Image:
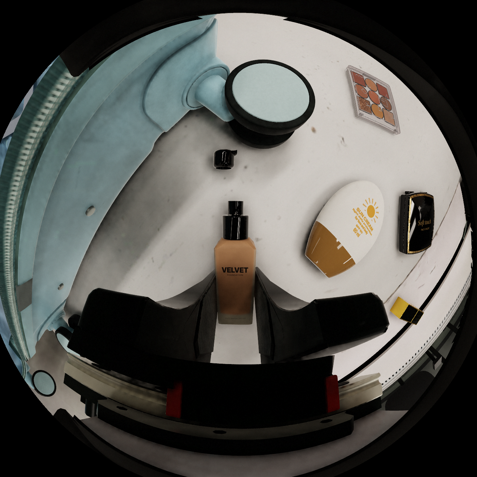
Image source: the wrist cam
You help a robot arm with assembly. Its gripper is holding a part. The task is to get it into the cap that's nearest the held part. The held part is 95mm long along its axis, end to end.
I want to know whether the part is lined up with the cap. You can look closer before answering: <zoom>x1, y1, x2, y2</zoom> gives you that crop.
<zoom>190, 140, 310, 260</zoom>
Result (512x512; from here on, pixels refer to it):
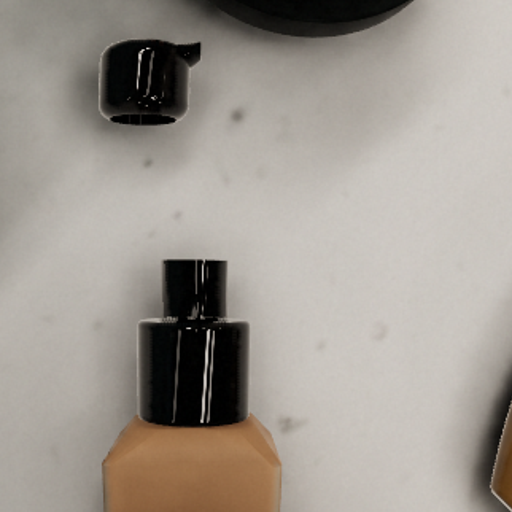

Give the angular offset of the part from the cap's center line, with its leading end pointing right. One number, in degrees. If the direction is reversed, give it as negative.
-1

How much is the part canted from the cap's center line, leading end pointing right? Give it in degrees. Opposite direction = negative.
-1

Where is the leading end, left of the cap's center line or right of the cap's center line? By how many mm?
right, 9.2 mm

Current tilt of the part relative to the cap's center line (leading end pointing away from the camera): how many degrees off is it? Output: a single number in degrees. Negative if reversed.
2
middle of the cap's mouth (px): (143, 119)
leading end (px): (194, 260)
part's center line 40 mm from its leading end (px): (194, 491)
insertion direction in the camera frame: [0.03, -0.98, -0.21]

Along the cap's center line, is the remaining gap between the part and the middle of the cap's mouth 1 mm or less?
no
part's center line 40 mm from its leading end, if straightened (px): (189, 489)
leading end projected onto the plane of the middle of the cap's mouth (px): (198, 122)
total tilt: 2°
